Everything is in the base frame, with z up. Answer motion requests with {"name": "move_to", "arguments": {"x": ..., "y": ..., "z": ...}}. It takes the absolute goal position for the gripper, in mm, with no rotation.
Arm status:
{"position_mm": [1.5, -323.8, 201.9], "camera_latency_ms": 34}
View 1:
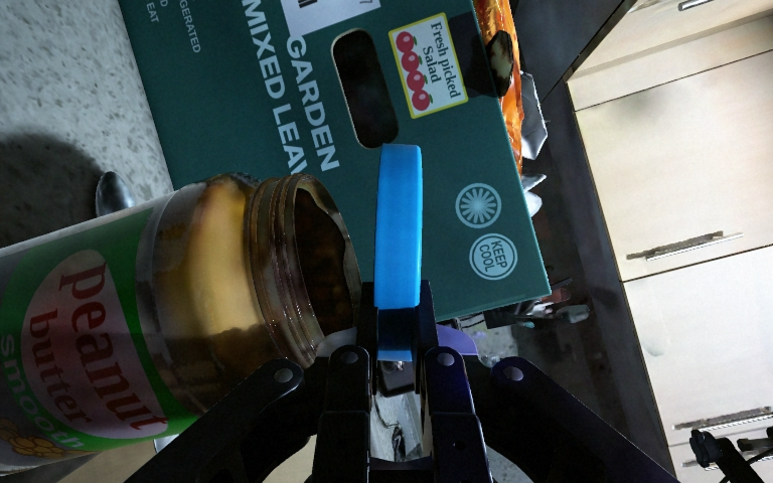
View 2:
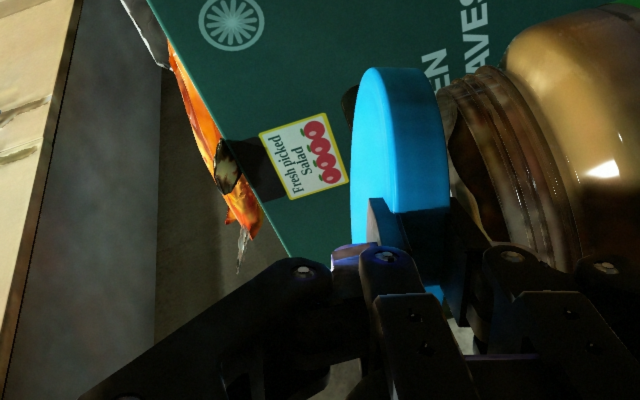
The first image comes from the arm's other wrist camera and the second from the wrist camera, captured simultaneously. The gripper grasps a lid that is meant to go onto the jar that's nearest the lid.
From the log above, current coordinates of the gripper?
[1.5, -323.8, 201.9]

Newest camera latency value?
34 ms
